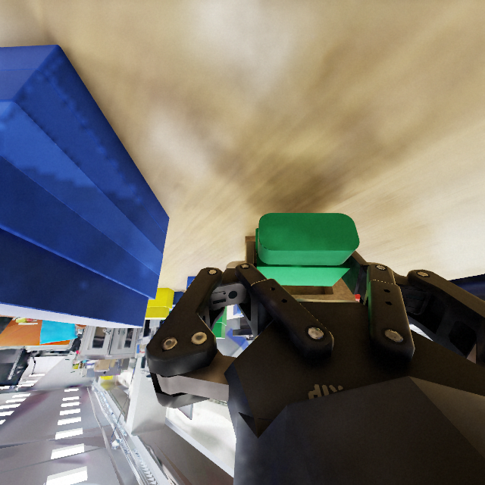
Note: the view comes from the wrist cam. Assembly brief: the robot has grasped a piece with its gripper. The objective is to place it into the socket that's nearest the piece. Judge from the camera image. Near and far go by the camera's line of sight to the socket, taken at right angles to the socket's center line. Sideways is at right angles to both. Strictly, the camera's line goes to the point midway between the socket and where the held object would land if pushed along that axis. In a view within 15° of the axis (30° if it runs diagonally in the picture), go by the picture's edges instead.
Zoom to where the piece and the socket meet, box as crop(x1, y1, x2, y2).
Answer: crop(220, 190, 360, 330)
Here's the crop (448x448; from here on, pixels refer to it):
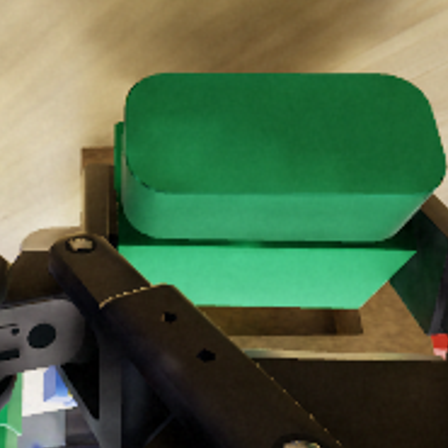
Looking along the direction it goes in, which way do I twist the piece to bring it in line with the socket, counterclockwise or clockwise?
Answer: Twist it 2° counterclockwise.
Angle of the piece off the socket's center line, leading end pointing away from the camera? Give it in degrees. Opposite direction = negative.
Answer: -4
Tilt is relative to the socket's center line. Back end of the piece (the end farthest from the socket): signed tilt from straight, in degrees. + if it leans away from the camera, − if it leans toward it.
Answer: 4°
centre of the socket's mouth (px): (245, 282)
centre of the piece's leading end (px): (230, 249)
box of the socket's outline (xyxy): [137, 229, 363, 337]
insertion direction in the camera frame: [0.06, 0.44, 0.90]
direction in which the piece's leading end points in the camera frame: [0.04, 0.50, 0.87]
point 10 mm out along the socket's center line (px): (251, 272)
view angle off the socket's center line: 20 deg
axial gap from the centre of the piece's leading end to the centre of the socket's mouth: 30.0 mm
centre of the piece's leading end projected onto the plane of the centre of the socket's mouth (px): (215, 281)
